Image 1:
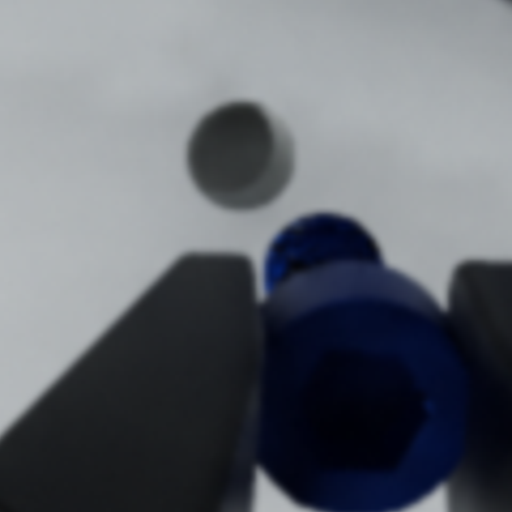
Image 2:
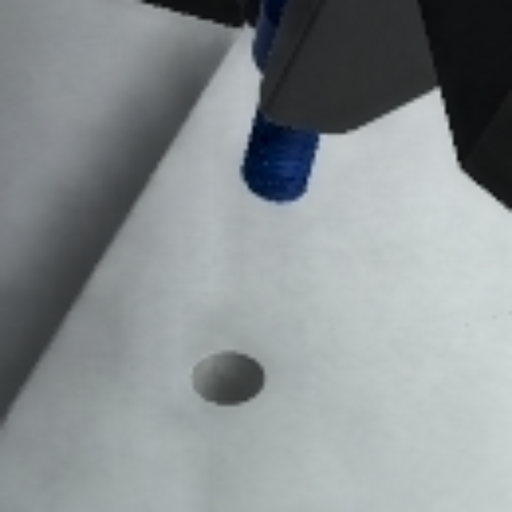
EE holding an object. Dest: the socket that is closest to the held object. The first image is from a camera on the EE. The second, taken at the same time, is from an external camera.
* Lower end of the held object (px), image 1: (322, 268)
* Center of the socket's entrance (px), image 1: (242, 155)
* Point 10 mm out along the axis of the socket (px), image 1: (257, 164)
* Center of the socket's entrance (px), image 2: (227, 377)
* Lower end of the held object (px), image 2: (273, 179)
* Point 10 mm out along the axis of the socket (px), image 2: (229, 321)
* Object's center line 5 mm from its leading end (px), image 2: (281, 150)
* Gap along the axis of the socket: 31.6 mm
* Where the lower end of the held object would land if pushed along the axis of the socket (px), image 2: (267, 362)
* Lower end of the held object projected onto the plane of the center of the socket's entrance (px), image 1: (262, 218)
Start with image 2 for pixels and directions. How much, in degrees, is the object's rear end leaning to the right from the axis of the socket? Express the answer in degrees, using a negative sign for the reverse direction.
9
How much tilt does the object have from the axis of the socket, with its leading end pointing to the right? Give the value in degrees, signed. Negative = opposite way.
-9
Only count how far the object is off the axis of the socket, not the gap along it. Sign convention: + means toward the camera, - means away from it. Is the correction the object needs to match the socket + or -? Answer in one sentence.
The correction is +.
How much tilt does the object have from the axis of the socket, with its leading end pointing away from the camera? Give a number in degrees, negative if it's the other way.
3
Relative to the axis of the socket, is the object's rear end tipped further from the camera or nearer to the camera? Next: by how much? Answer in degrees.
3° nearer
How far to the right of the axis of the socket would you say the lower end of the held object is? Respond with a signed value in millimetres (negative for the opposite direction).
4.9
